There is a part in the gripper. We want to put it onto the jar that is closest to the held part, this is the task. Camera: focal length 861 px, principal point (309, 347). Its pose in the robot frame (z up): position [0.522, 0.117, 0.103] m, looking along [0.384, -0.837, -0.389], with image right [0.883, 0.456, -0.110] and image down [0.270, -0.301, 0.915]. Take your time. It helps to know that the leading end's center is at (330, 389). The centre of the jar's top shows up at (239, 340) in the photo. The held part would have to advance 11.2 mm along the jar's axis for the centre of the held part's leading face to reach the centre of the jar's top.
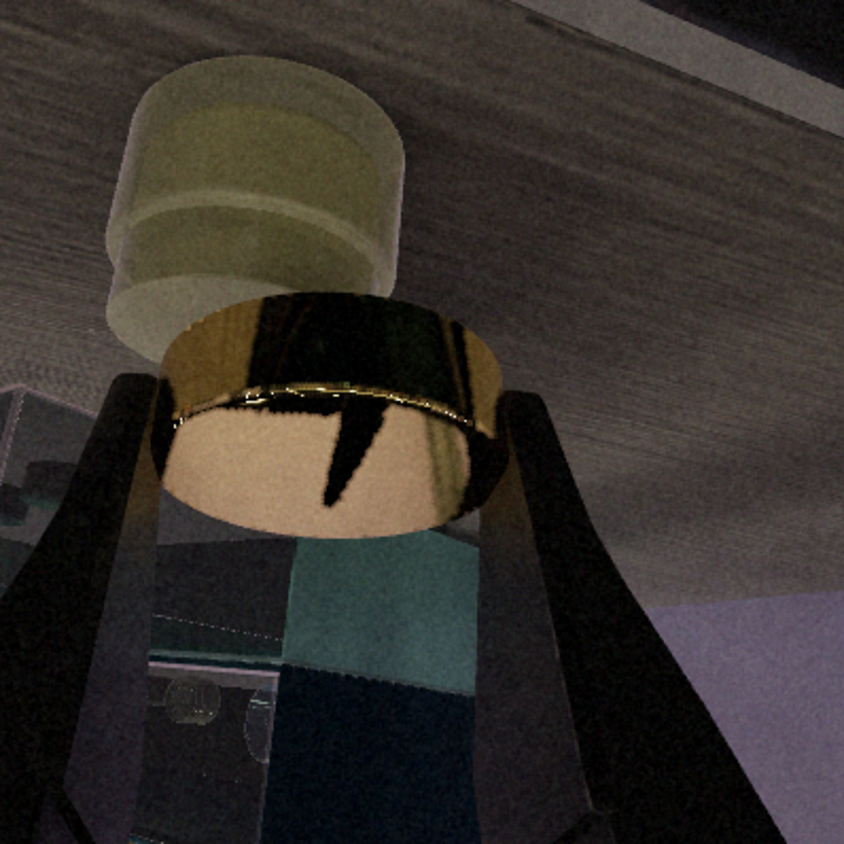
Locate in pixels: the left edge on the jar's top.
(105, 322)
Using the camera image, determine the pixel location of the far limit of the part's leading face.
(314, 460)
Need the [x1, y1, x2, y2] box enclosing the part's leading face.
[160, 290, 501, 461]
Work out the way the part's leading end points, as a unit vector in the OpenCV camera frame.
[0.04, -0.85, 0.53]
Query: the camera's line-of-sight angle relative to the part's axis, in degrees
61°
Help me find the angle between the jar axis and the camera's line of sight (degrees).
67°
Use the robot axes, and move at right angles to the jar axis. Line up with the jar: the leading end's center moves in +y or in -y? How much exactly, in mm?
-y, 16.5 mm
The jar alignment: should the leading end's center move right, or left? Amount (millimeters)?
Left, 16.5 mm
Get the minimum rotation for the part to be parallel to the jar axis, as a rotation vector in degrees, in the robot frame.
[10, 1, 0]
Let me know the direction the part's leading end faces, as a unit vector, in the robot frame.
[0.01, -0.17, -0.99]
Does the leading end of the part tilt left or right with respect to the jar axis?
Left
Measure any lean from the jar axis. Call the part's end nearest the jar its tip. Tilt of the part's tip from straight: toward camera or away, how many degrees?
Away, 9°
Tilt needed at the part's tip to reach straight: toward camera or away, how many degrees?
Toward, 9°
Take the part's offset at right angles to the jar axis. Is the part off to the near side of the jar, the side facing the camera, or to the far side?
near
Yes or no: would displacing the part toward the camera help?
No
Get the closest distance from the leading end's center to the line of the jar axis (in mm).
19.8 mm
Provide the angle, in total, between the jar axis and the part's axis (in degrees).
10°
